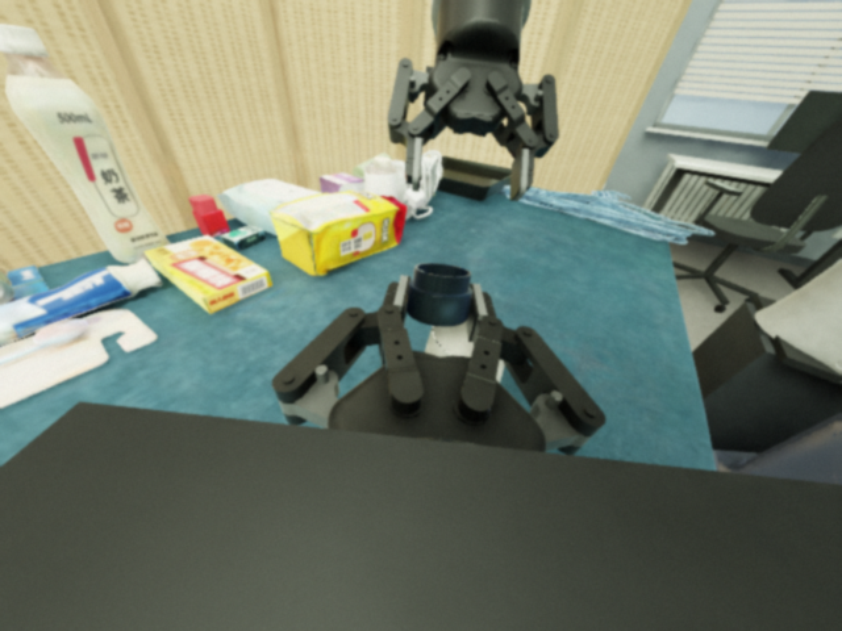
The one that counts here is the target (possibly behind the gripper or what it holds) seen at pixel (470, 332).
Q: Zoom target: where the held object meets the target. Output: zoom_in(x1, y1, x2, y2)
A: zoom_in(300, 220, 520, 440)
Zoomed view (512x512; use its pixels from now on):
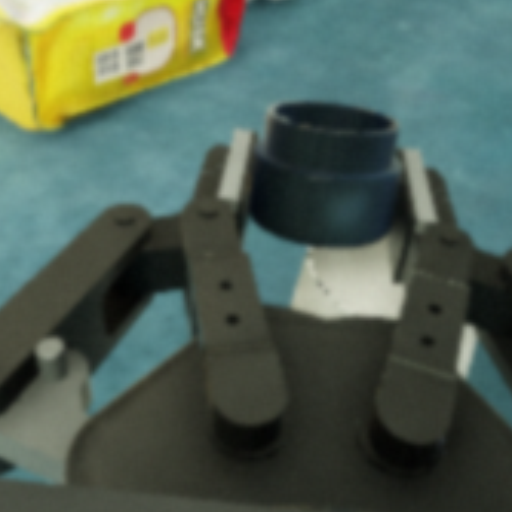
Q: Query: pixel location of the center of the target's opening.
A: (398, 262)
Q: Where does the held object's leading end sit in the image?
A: (318, 220)
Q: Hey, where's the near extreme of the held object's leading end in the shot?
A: (306, 248)
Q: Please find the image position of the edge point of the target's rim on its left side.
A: (311, 243)
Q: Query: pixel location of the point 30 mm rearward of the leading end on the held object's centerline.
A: (332, 119)
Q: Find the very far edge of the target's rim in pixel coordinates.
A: (405, 210)
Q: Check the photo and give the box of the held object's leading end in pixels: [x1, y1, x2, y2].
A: [247, 195, 389, 251]
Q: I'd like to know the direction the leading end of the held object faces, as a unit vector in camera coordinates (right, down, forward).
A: [-0.11, 0.92, 0.39]
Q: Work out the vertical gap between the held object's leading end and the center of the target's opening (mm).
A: 8.8 mm
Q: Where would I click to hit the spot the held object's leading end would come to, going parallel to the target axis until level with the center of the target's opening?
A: (315, 242)
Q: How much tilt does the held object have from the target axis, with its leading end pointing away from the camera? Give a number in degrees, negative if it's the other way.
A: -16.7
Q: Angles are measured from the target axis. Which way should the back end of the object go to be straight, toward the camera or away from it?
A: Toward the camera, by 16.7°.
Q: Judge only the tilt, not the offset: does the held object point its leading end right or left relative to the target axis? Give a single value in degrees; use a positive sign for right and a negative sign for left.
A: 2.4
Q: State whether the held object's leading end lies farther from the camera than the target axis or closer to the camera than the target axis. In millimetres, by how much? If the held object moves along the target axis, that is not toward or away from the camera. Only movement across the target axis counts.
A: Farther, 0.5 mm
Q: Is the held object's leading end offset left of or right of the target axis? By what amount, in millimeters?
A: Left, 25.0 mm
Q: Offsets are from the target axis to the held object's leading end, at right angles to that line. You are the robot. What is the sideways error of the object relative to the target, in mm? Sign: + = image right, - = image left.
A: -25.0 mm
